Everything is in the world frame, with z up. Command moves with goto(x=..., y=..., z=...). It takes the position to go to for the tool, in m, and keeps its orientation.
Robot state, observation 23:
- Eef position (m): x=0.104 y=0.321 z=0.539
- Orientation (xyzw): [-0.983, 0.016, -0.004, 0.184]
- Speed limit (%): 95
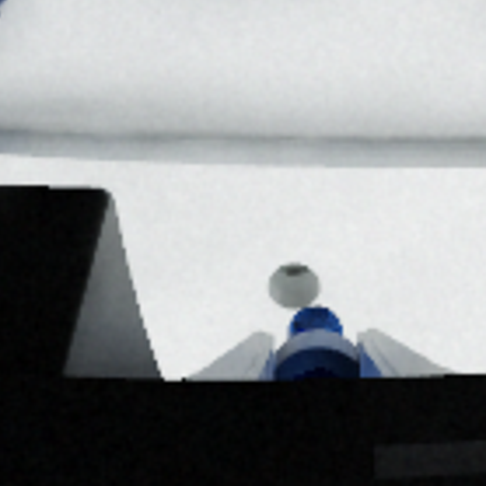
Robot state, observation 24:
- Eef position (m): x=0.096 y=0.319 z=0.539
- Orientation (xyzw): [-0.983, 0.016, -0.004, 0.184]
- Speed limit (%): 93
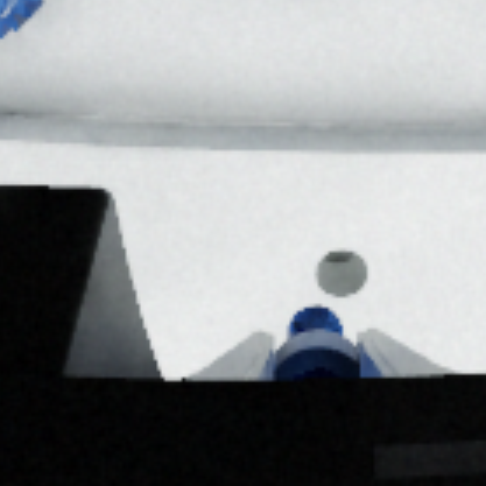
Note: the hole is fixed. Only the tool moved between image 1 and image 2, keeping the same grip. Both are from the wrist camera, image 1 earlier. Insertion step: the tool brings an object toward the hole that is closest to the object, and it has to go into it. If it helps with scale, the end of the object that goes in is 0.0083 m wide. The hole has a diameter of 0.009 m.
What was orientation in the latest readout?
[-0.983, 0.016, -0.004, 0.184]
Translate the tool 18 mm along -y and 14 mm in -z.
goto(x=0.096, y=0.301, z=0.525)
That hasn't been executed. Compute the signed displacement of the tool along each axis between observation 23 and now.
x=-0.008 y=-0.002 z=0.000
